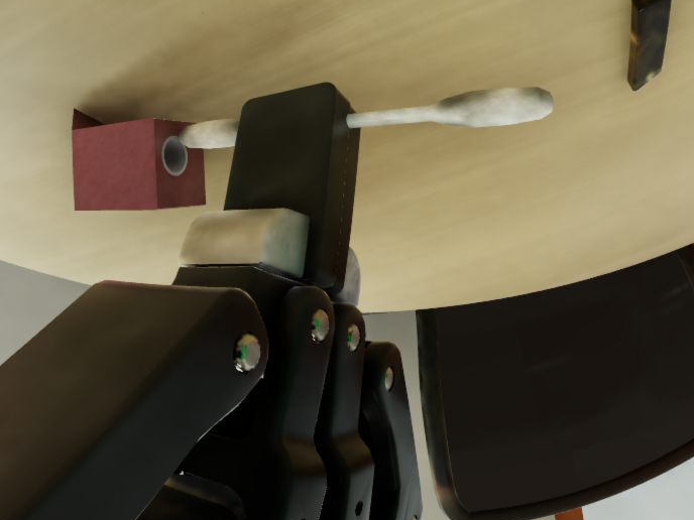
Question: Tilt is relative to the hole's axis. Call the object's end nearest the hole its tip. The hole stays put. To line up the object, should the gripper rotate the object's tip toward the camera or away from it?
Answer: Rotate the tip 5.8° toward the camera.

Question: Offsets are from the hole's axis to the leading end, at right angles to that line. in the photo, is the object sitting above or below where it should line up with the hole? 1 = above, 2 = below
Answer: 1

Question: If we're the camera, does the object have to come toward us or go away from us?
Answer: toward us
